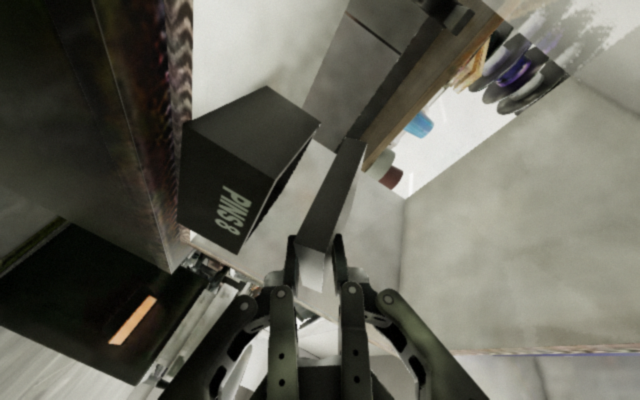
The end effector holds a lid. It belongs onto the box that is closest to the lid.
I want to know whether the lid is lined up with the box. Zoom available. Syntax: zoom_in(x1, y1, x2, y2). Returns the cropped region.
zoom_in(220, 70, 460, 310)
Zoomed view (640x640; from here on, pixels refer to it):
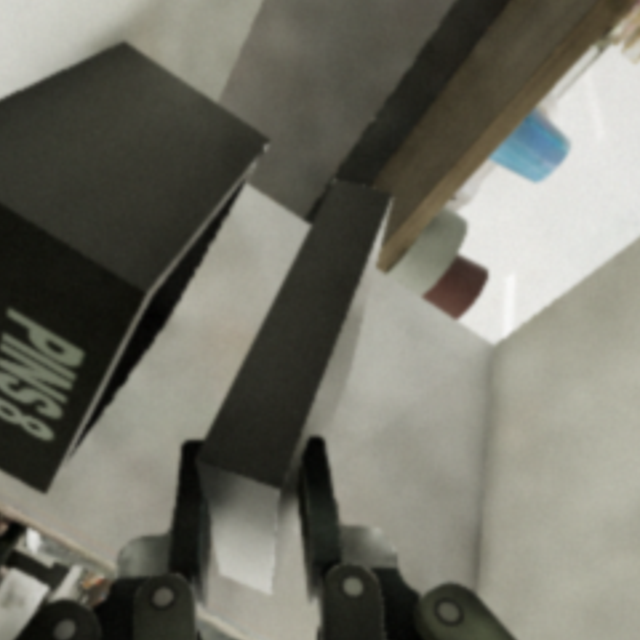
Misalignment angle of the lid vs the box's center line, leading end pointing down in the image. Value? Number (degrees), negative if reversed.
13
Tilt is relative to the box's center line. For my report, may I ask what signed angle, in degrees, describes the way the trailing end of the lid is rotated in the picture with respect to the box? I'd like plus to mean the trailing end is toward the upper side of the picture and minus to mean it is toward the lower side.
+13°
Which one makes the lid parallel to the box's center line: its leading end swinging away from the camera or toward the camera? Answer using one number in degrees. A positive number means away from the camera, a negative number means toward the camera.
-19
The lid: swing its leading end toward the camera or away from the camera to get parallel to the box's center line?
toward
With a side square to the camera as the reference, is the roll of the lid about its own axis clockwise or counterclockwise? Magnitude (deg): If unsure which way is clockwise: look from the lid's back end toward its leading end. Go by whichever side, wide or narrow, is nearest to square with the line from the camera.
clockwise, 29 degrees
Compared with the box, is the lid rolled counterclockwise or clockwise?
counterclockwise
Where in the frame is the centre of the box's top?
(160, 313)
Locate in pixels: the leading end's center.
(273, 390)
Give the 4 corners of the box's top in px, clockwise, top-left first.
(271, 137), (167, 322), (44, 497), (147, 293)
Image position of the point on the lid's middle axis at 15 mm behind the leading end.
(316, 405)
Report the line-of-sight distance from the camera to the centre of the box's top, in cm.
19.6 cm
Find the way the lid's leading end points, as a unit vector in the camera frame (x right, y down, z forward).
[-0.93, -0.30, 0.20]
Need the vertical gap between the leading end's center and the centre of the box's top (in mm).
44.8 mm
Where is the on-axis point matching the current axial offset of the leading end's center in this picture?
(274, 382)
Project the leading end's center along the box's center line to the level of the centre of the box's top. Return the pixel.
(155, 318)
